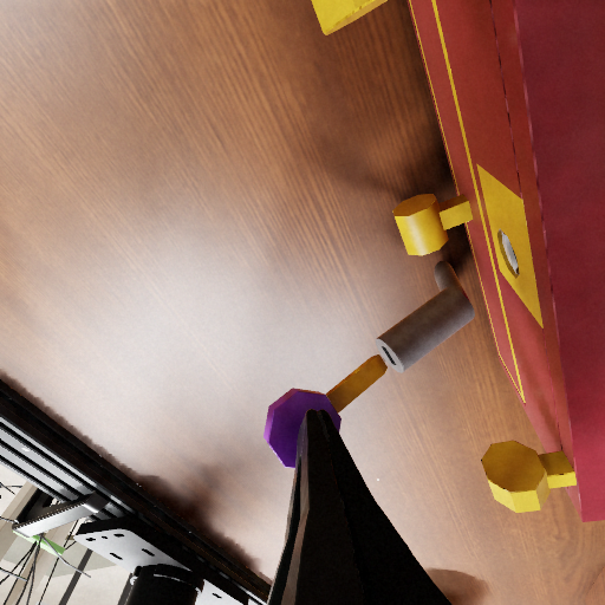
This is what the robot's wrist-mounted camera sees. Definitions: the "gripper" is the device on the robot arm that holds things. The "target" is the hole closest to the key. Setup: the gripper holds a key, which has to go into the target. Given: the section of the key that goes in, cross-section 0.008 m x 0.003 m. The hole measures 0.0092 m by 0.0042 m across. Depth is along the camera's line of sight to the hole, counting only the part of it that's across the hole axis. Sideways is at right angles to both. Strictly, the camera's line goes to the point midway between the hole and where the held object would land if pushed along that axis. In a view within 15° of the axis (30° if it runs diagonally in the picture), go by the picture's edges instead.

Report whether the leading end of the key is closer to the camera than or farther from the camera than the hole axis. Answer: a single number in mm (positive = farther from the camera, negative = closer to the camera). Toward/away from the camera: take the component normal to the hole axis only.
-5.9
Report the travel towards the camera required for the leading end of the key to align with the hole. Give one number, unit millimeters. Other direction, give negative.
-5.9
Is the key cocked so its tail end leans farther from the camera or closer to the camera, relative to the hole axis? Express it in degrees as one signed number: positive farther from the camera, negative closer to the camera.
-7
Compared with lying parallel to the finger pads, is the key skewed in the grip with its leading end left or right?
right
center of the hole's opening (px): [388, 355]
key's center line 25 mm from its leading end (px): [335, 400]
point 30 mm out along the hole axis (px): [330, 399]
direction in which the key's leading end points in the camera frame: [0.78, -0.54, 0.30]
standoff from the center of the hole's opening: 4.8 mm
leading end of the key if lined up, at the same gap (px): [379, 362]
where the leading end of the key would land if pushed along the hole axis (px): [392, 353]
